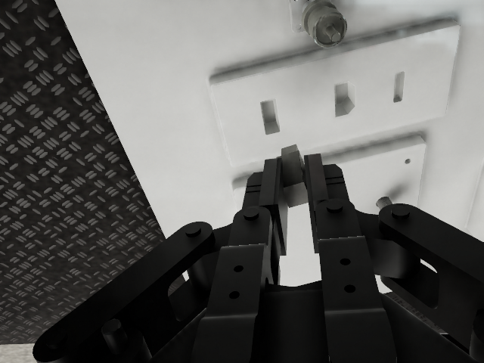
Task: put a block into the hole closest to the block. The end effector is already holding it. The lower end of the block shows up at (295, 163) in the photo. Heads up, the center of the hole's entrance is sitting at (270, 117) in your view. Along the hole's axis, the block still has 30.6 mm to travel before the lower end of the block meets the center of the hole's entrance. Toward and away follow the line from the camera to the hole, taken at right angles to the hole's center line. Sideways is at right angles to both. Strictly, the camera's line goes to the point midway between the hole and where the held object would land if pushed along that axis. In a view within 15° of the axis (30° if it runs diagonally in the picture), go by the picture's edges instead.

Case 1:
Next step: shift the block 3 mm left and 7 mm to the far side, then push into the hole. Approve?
Not yet. That move goes the wrong way. Swing the block's back end 10° right and 14° to the far side, pivoting on its leading end. Turn it 12° clockwise, as seen from its back end. Shift the block 3 mm left and 7 mm to the near side. Then push it straight in.
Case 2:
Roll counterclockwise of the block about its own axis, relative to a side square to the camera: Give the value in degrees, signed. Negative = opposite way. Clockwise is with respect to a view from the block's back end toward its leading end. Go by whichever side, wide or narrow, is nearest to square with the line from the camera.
18
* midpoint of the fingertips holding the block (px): (295, 185)
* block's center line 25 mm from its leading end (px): (296, 194)
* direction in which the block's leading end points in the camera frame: [0.10, -0.52, 0.85]
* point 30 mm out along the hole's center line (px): (284, 154)
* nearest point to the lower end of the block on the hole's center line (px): (285, 155)
